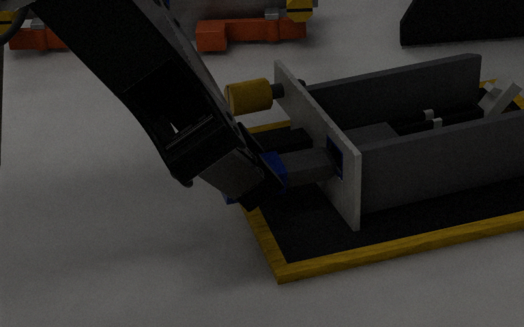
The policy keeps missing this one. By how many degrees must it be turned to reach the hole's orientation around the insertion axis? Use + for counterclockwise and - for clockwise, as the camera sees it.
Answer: 12°

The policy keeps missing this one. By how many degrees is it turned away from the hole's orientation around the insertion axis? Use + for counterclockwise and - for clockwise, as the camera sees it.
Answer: -12°

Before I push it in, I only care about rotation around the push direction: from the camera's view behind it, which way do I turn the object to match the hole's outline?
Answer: Counterclockwise

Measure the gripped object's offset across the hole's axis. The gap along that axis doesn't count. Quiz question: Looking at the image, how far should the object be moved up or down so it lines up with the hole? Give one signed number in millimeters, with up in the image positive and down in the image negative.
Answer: +1.4 mm
